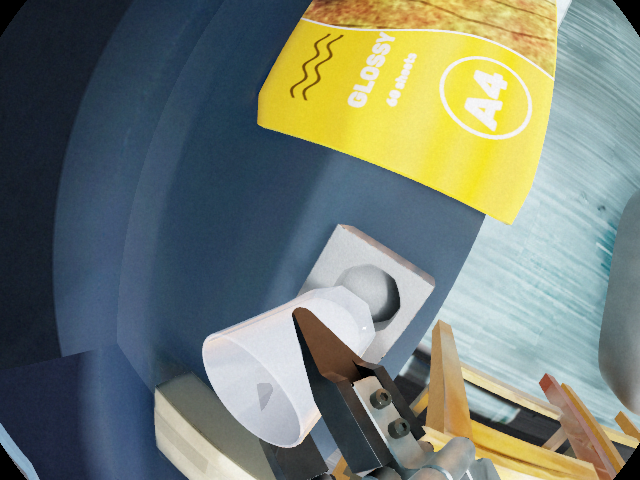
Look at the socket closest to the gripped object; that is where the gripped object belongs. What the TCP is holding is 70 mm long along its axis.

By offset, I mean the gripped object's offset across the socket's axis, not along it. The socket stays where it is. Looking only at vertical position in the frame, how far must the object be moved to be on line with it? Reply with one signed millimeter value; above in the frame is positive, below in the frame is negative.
+5 mm

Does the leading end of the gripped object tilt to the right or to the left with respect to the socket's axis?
right

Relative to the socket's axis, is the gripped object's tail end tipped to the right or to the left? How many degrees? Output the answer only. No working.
left, 9°

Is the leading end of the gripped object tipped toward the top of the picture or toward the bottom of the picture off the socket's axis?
up

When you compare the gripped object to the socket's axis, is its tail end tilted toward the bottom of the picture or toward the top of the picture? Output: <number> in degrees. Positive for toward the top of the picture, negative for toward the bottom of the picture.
-10

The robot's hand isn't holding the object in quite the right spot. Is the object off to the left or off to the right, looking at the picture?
It's off to the left.

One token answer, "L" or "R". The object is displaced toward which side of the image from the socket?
L
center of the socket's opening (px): [364, 299]
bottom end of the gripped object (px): [340, 320]
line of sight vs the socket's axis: 19°
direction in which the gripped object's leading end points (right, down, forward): [0.54, -0.18, 0.82]
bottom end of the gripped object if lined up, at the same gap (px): [351, 312]
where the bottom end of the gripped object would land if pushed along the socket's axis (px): [355, 306]
